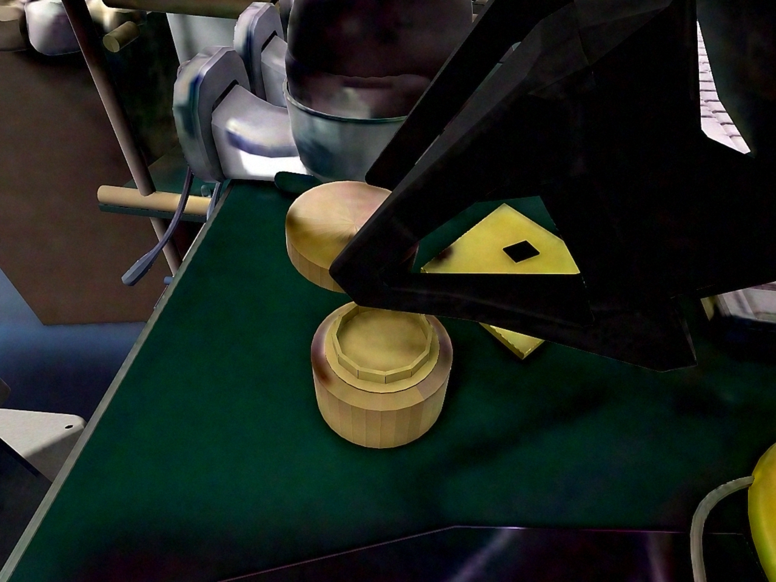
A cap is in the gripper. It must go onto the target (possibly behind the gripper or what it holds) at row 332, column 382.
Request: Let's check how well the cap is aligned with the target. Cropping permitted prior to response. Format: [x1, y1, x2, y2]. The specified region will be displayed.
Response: [170, 140, 470, 440]
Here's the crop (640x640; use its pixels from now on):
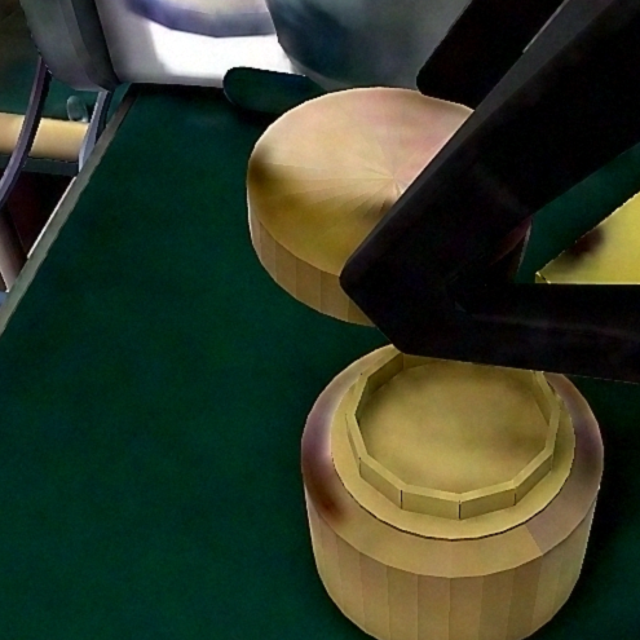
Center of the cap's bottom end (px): (390,221)
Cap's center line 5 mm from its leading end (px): (392,195)
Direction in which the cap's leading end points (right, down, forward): [-0.12, 0.63, 0.76]
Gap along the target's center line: 31 mm
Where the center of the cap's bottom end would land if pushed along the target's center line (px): (394,364)
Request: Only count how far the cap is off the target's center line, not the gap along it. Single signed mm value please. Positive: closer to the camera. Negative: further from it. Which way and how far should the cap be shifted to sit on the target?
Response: 10
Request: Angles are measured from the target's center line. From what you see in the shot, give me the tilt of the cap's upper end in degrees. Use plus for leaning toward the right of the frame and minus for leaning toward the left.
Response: 5.0°
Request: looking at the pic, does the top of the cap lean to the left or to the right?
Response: right
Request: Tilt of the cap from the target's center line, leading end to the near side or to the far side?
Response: Far side
